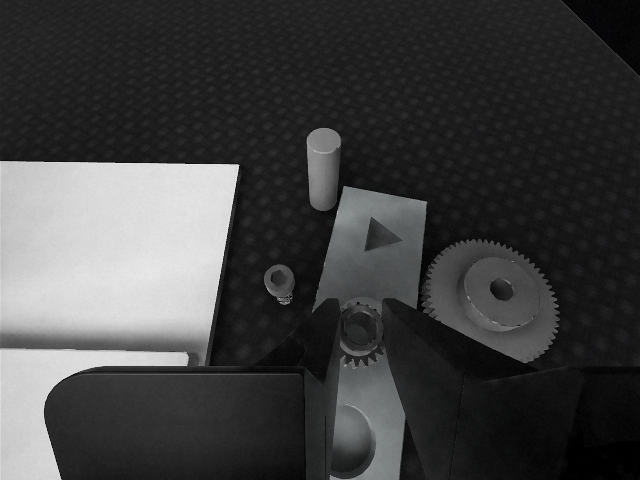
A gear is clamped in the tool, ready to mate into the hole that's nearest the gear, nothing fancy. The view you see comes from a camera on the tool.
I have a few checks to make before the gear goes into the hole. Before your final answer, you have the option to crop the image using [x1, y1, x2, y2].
[260, 260, 420, 420]
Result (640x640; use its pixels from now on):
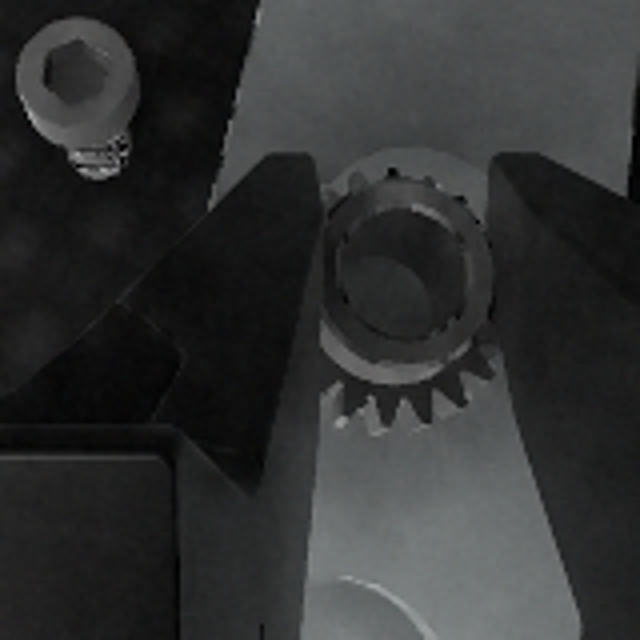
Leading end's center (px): [377, 310]
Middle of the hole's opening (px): [417, 253]
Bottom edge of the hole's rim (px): [424, 368]
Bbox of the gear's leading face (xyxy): [261, 195, 494, 436]
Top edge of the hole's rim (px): [410, 146]
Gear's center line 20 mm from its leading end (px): [403, 271]
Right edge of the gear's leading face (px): [494, 311]
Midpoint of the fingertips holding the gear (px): [382, 214]
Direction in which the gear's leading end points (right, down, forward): [-0.01, 0.44, 0.90]
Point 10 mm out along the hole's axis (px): [429, 230]

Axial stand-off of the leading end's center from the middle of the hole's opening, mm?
Hard to tell when looking along the axis: about 5 to 21 mm. A side view would help.
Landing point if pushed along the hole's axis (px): [365, 334]

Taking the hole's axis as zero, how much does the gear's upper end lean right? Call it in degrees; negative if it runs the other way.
1

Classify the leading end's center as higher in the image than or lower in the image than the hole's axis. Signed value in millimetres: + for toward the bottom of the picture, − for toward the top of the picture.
8.5

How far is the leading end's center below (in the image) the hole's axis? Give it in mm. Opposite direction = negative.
8.5

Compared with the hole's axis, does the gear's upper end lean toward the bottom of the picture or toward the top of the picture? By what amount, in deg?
Down, 1°

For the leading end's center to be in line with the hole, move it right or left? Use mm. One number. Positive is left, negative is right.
-6.0

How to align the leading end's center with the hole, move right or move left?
Right
